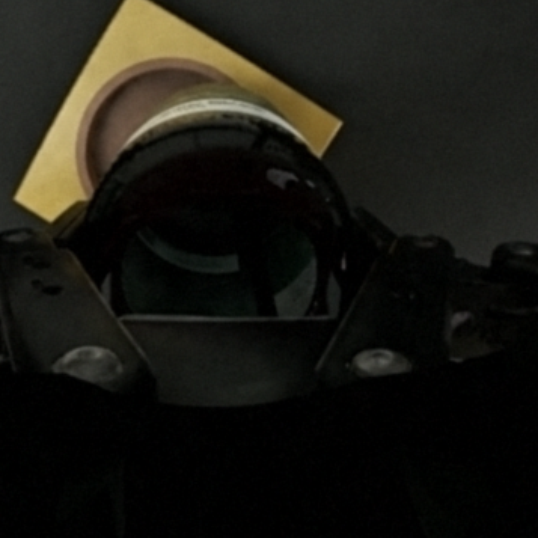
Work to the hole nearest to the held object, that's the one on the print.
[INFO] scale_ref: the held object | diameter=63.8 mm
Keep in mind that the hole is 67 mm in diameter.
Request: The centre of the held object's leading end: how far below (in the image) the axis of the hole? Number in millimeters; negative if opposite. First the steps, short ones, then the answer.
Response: Leading end at [215, 166], hole at [170, 155]
Gap along the axis ≈ 4.6 mm
Pushed straight in, it lands at [215, 164]
Its miss has a component of 9.7 px toward the bottom of the picture
Scale that way ≈ 2.58 px/mm
Offset = 9.7 / 2.58 = 3.8 mm
=> 3.8
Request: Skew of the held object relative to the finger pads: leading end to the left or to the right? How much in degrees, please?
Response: 0°
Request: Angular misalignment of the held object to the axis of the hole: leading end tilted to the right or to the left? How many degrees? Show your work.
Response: Leading end at [215, 166]
50 mm back along its center line: [216, 208]
If it were straight, that would be at [215, 195]
The difference has a component of 1.0 px to the right
At about 3.48 px/mm, that's 1.0 / 3.48 = 0.3 mm
Its rear end leans asin(0.3 / 50) = 0° that way
=> 0°
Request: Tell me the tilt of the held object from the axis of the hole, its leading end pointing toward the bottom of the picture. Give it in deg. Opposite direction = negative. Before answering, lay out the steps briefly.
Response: Leading end at [215, 166]
50 mm back along its center line: [216, 208]
If it were straight, that would be at [215, 195]
The difference has a component of 13.5 px toward the bottom of the picture
At about 3.39 px/mm, that's 13.5 / 3.39 = 4.0 mm
Its rear end leans asin(4.0 / 50) = 5° that way, so its leading end points toward the top of the picture
=> -5
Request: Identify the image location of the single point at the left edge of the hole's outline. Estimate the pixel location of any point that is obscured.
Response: [85, 157]
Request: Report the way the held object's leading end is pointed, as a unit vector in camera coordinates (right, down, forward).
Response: [-0.07, -0.29, 0.96]
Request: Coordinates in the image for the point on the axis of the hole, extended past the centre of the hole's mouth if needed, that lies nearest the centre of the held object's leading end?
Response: [169, 157]
